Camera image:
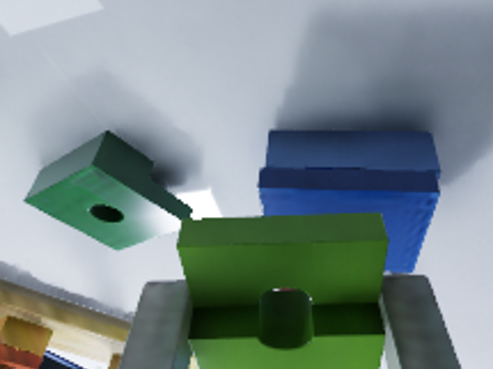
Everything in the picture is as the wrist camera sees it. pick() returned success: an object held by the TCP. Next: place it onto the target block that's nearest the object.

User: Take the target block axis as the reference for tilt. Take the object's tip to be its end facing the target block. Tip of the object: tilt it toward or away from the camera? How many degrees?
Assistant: Toward, 10°
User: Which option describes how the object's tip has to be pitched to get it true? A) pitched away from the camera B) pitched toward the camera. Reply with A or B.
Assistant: B
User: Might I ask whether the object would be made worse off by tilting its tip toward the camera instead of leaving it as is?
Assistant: No
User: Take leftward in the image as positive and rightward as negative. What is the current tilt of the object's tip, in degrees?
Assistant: 5°
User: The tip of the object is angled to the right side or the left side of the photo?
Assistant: It is angled to the left side.
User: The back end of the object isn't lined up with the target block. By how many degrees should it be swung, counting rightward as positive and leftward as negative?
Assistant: -5°
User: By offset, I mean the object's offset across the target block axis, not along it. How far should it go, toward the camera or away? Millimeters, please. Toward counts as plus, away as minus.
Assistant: -33.6 mm
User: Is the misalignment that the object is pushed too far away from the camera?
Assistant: No
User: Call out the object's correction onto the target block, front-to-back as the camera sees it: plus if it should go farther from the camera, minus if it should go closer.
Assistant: +33.6 mm
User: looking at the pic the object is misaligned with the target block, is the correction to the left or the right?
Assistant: to the right
